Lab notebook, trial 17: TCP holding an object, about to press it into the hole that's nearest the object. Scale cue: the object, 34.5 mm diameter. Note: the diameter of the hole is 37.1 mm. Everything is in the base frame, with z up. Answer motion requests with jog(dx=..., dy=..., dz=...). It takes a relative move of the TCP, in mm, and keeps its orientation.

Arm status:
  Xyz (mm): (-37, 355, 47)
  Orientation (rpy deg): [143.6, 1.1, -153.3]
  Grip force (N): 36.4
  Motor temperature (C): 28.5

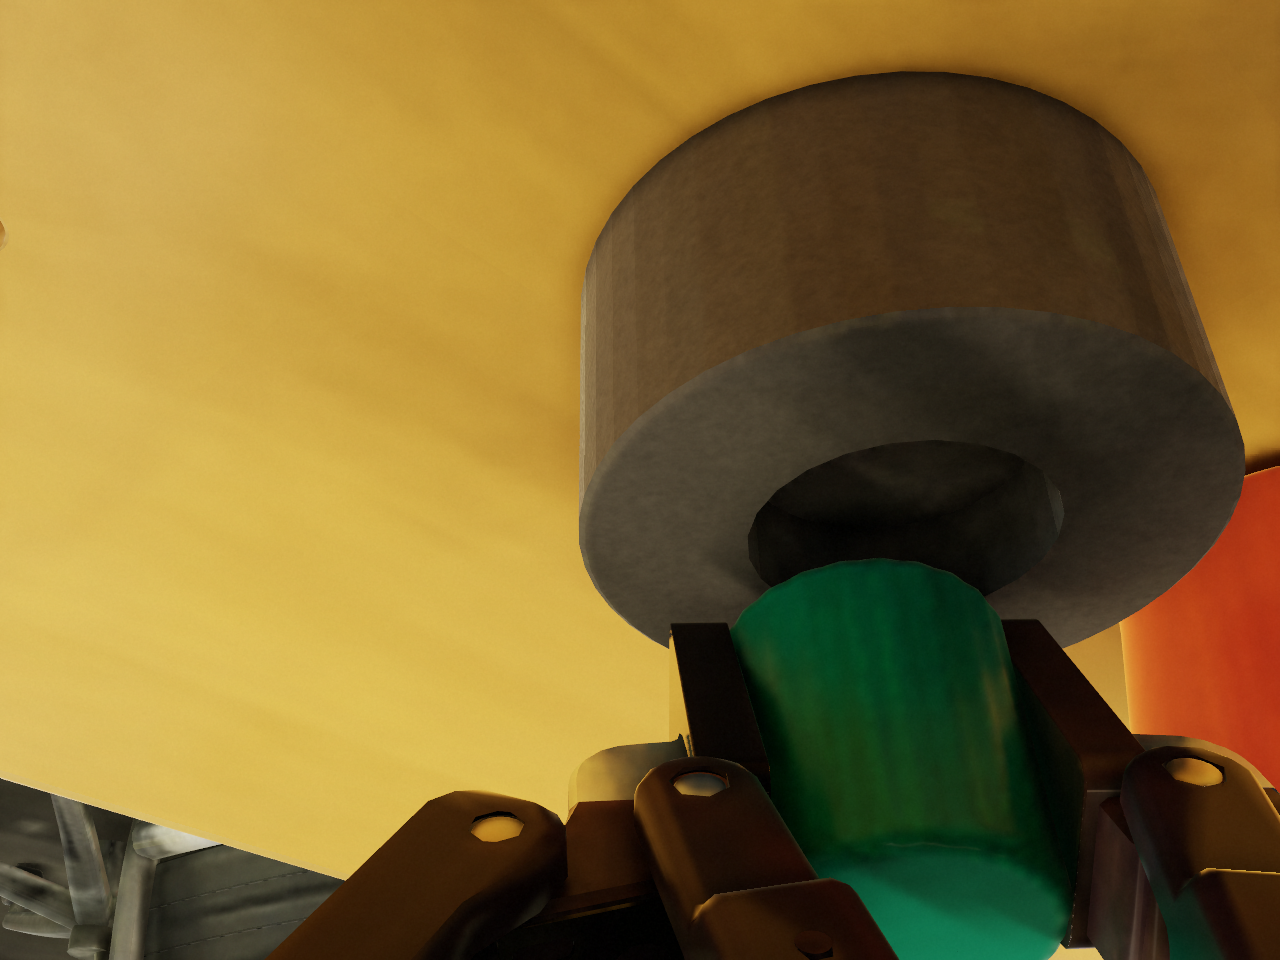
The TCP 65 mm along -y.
jog(dx=0, dy=-65, dz=0)
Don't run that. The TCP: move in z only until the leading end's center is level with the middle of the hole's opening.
jog(dx=0, dy=0, dz=-10)
